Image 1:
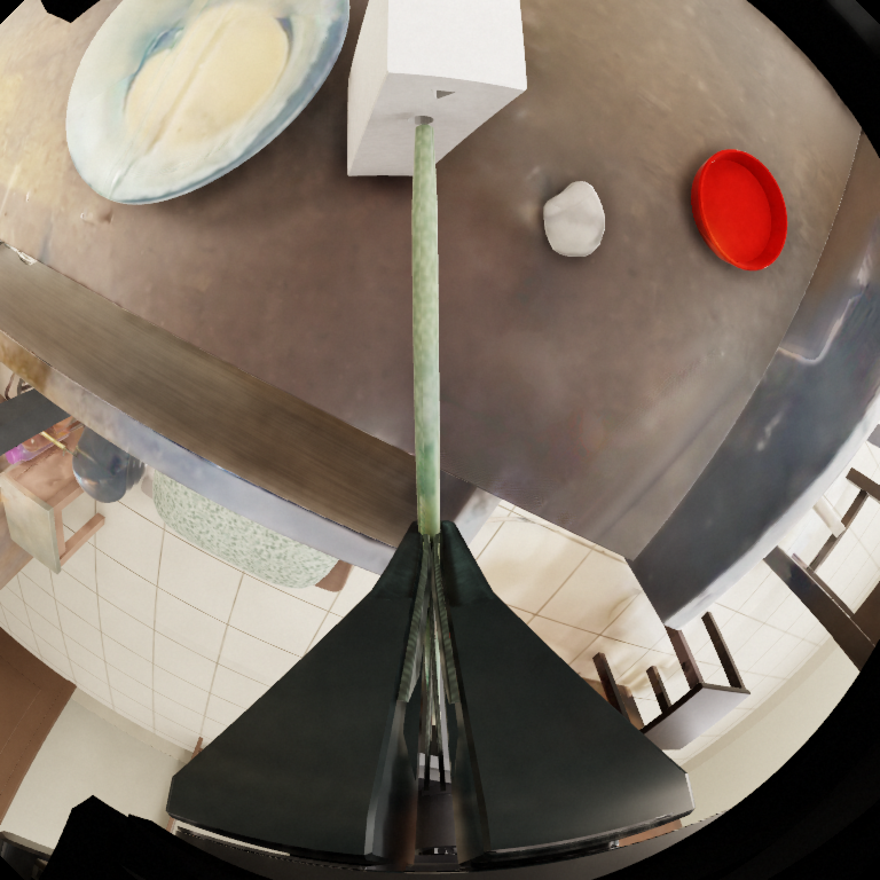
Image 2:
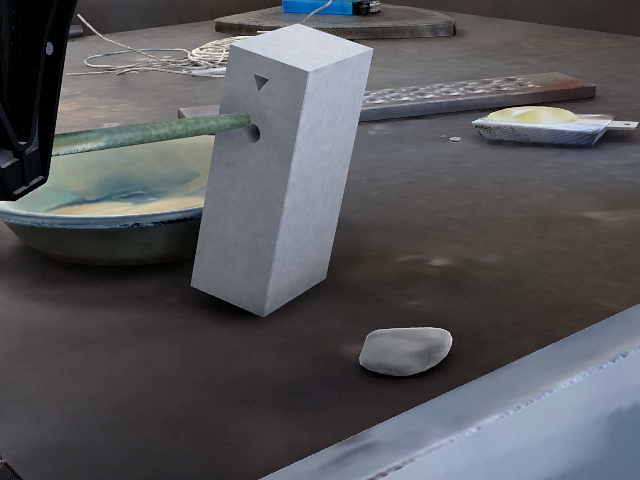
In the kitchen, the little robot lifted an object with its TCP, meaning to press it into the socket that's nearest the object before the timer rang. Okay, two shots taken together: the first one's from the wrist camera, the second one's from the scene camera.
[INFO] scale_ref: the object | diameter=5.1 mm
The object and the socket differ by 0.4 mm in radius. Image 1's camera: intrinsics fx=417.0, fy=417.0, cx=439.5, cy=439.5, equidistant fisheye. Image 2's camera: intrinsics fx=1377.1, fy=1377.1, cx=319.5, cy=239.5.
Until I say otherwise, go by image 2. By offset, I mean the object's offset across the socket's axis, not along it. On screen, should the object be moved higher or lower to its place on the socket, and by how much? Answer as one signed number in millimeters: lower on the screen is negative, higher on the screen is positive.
-4.0 mm

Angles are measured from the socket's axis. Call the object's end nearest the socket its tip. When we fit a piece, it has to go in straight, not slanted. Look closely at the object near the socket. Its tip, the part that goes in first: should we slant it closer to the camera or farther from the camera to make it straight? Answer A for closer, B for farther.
A

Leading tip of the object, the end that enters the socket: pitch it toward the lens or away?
Toward the lens

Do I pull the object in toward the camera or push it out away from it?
Push it out away from the camera, 2.4 mm.

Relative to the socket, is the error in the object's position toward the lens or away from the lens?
Toward the lens

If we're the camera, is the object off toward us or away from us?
toward us

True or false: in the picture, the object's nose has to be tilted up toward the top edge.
True
